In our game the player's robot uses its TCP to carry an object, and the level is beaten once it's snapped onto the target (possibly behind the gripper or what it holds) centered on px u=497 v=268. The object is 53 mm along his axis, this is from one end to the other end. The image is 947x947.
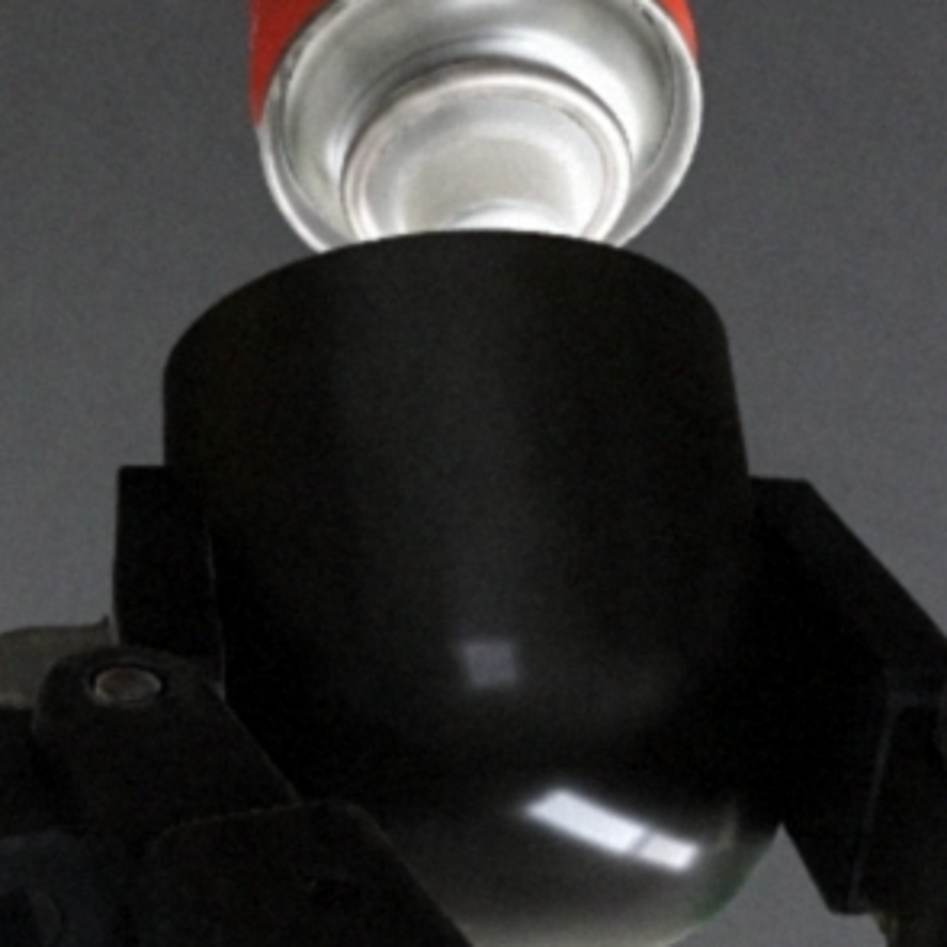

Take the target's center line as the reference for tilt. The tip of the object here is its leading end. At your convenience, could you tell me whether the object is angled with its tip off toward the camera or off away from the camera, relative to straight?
Toward

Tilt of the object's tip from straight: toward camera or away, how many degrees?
Toward, 15°

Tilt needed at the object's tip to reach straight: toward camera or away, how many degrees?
Away, 15°

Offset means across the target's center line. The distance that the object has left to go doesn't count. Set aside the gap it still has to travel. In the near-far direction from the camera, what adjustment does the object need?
Move it farther from the camera.

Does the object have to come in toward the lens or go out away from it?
out

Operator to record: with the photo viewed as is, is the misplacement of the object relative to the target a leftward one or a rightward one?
Leftward

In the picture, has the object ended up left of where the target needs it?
Yes
